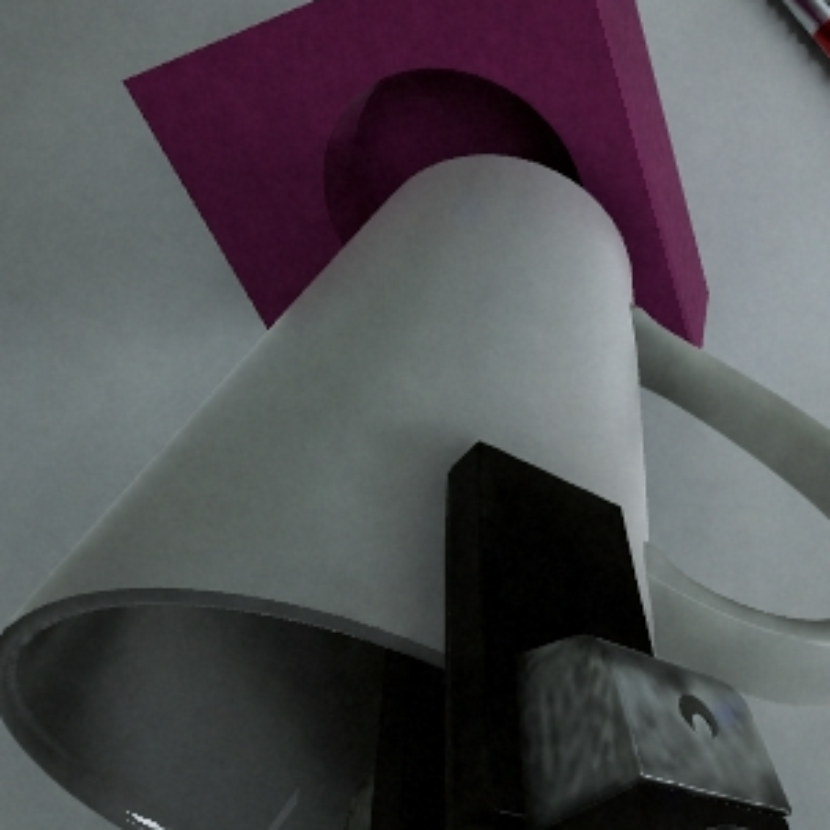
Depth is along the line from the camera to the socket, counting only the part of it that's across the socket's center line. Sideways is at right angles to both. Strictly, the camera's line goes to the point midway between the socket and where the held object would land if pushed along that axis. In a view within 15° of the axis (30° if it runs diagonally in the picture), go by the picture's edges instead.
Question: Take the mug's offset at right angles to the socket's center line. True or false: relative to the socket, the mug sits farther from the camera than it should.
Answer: True
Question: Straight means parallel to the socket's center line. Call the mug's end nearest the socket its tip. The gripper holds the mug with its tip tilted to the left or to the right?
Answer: The tip is tilted to the left.
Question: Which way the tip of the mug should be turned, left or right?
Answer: It should be turned to the right.
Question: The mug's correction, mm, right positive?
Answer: -20.6 mm
